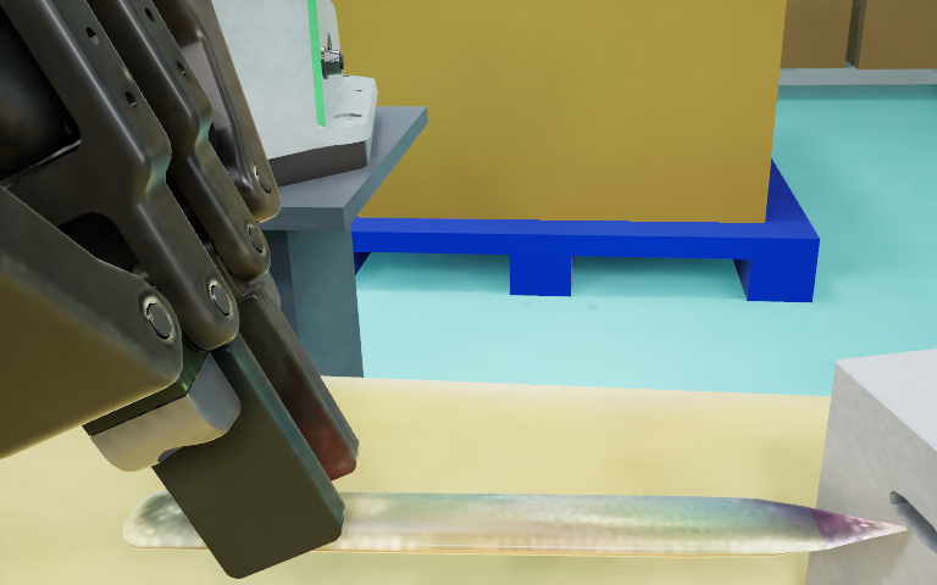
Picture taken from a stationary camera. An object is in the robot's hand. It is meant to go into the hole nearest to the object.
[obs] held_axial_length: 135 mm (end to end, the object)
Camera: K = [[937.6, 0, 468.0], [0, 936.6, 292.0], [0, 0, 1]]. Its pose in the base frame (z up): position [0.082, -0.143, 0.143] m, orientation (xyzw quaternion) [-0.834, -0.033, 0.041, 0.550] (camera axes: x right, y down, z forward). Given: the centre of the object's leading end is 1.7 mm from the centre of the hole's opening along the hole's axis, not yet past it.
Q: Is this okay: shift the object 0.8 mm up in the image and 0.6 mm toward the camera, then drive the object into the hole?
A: No. Tilt the object's rear end 9° down in the image and 10° toward the camera, pivoting on its leading end. Then make that move, and push it straight in.
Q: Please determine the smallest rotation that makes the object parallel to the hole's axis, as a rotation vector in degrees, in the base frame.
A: [0, 0, 13]
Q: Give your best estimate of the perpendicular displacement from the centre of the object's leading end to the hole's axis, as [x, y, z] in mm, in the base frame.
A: [0.0, 0.1, 1.0]
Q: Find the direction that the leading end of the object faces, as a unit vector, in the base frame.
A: [1.00, 0.04, -0.01]
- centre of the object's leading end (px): (906, 528)
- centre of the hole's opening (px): (915, 522)
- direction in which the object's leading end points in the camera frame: [1.00, 0.00, -0.06]
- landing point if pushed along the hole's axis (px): (915, 527)
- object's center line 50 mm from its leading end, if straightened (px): (621, 568)
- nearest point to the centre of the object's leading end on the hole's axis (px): (906, 523)
